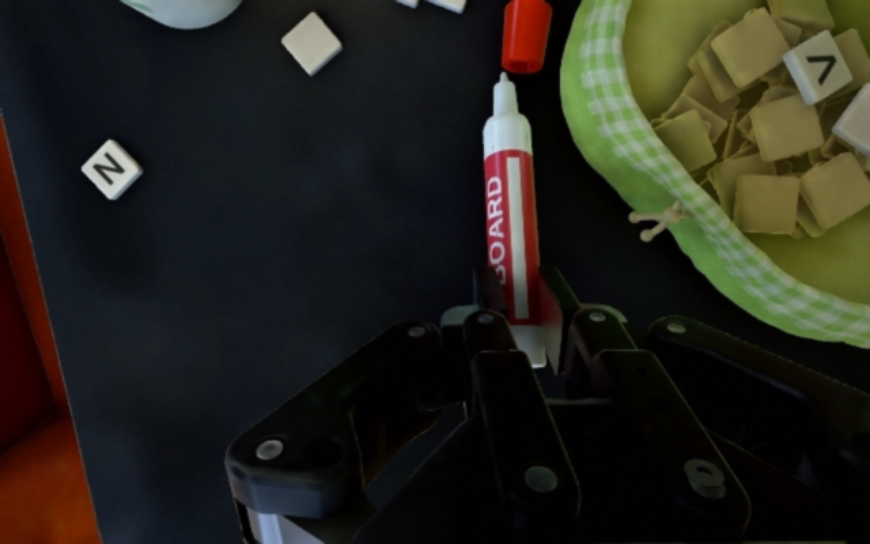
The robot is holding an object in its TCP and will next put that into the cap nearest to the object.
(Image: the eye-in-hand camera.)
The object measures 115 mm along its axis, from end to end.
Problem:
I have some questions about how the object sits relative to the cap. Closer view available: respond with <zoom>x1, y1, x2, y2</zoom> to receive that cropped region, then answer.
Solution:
<zoom>430, 30, 580, 180</zoom>
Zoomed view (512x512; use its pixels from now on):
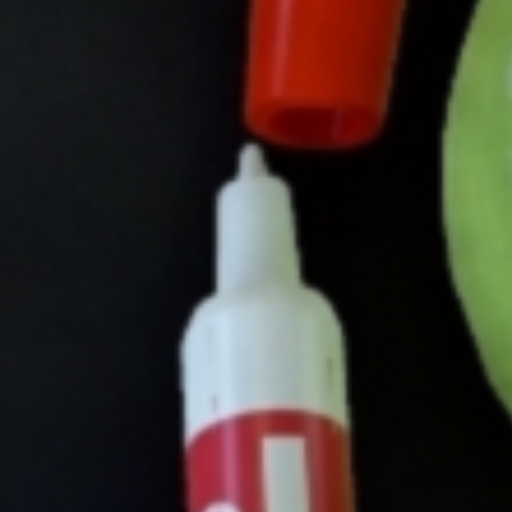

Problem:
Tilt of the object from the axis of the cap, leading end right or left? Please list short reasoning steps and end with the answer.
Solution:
Leading end at (251, 148)
30 mm back along its center line: (263, 382)
If it were straight, that would be at (221, 408)
The difference has a component of 39.4 px right
At about 8.72 px/mm, that's 39.4 / 8.72 = 4.5 mm
Its back end leans asin(4.5 / 30) = 9° that way, so its leading end points left
Answer: Left

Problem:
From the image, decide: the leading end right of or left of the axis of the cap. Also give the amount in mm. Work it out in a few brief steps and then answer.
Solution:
Leading end at (251, 148), cap at (313, 124)
Gap along the axis ≈ 4.5 mm
Pushed straight in, it lands at (255, 108)
Its miss has a component of 59.1 px left
Scale that way ≈ 8.55 px/mm
Offset = 59.1 / 8.55 = 6.9 mm
Answer: 6.9 mm left

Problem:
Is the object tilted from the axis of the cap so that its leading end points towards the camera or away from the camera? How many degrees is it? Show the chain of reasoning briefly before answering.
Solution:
If it were straight, the object would be seen about 70° from end-on
It's seen about 54° from end-on
Its back end leans 70 - 54 = 16° towards the camera, so its leading end points away from the camera
Answer: 16° away

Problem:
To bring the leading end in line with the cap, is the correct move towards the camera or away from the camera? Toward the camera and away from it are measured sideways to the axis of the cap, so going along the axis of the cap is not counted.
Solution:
Away

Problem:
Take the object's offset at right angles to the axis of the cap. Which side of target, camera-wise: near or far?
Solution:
Near.
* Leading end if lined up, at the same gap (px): (308, 163)
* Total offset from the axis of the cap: 7.7 mm
